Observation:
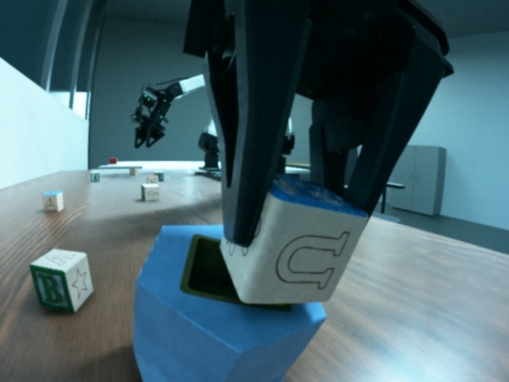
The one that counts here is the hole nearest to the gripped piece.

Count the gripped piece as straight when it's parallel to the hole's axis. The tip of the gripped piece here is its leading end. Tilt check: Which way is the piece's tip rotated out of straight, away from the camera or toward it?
The tip is rotated 4° toward the camera.
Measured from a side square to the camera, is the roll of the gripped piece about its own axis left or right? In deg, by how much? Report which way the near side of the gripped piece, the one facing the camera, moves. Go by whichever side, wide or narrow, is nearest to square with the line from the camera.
right, 33°
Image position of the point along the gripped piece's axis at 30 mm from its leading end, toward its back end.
[303, 189]
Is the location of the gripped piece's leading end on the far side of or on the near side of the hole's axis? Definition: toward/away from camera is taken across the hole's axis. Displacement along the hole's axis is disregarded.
near side
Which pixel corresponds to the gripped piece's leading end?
[271, 274]
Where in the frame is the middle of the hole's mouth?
[236, 269]
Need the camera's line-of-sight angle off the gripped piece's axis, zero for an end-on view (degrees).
60°
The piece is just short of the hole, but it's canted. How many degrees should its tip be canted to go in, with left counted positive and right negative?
+2°
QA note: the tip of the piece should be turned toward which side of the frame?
Left
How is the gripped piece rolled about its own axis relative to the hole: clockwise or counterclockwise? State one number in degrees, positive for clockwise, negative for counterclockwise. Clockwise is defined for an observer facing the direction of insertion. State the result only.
-12
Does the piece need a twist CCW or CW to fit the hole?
It needs a 12° twist CW.
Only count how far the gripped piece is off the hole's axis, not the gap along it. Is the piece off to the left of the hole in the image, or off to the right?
It's off to the right.
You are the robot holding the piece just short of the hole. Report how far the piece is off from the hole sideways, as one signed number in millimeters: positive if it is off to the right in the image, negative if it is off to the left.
+12 mm
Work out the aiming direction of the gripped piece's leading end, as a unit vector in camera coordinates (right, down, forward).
[-0.29, 0.93, 0.23]
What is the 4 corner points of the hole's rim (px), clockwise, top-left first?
[198, 237], [271, 254], [285, 307], [187, 288]
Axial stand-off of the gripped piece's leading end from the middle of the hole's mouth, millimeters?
6 mm
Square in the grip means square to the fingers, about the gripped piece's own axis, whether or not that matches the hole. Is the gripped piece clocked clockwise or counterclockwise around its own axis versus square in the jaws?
counterclockwise
